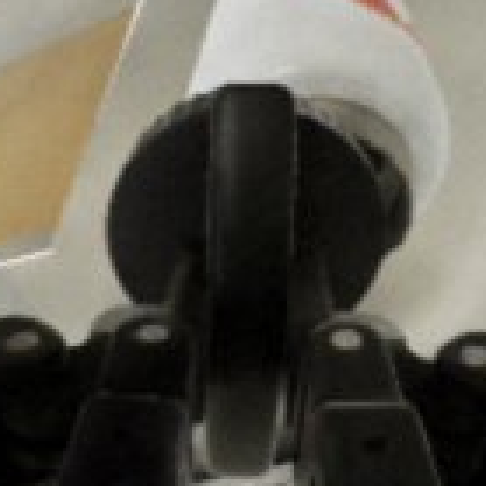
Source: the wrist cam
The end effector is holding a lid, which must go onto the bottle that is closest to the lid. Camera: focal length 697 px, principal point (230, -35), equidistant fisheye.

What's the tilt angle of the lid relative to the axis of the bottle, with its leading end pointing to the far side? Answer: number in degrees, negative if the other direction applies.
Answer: 15
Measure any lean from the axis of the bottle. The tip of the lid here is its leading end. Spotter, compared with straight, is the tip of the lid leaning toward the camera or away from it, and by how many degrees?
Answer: Away from the camera, 15°
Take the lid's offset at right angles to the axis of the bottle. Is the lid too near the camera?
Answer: Yes
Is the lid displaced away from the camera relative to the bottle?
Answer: No
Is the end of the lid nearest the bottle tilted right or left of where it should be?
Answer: left
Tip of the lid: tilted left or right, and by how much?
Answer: Left by 4°
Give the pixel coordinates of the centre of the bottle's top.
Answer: (316, 214)
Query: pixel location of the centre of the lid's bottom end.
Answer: (246, 209)
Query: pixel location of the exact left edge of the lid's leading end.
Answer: (117, 204)
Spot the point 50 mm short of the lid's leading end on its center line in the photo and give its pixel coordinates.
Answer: (247, 299)
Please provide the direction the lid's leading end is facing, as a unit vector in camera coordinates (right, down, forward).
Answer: [0.01, -0.03, 1.00]
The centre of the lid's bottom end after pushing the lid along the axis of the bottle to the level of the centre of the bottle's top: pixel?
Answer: (248, 187)
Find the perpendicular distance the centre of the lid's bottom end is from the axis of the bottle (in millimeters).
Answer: 21.3 mm
